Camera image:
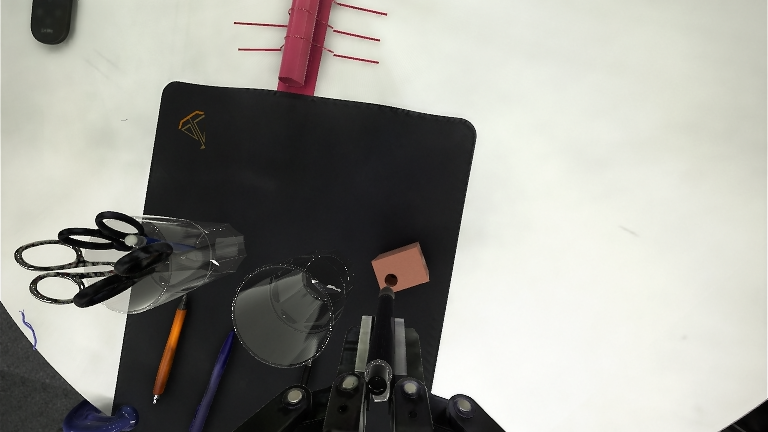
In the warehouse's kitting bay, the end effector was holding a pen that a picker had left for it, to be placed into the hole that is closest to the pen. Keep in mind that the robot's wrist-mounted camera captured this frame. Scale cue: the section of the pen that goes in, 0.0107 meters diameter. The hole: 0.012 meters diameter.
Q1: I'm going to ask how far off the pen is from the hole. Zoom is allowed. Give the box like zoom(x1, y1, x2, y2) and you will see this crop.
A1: zoom(330, 220, 430, 320)
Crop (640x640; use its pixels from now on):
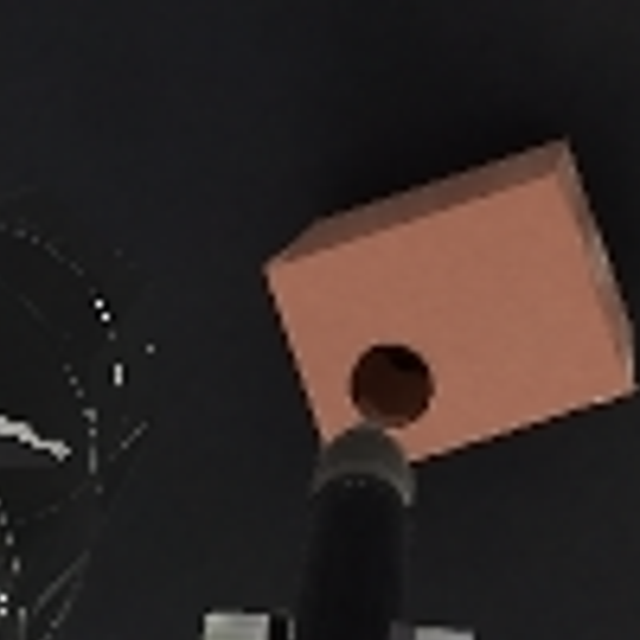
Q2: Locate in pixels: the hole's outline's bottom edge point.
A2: (391, 428)
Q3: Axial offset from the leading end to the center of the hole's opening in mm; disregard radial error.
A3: Can't tell exactly from nearly end-on: roughly 23 to 52 mm. A side view would settle it.
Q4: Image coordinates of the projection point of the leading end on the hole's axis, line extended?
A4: (349, 466)
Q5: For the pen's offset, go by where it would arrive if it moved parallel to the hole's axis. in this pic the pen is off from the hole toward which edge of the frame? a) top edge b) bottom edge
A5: a
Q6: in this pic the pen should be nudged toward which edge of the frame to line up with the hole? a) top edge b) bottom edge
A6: b
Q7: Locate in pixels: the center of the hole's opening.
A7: (391, 386)
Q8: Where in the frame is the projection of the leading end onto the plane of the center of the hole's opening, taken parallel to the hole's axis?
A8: (407, 357)
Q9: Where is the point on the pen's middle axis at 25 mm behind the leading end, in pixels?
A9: (362, 490)
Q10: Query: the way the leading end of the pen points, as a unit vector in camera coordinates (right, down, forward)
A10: [0.04, -0.02, 1.00]
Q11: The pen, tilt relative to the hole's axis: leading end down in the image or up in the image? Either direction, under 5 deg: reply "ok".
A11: ok
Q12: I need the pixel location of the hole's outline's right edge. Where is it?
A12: (433, 387)
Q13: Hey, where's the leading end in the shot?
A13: (368, 432)
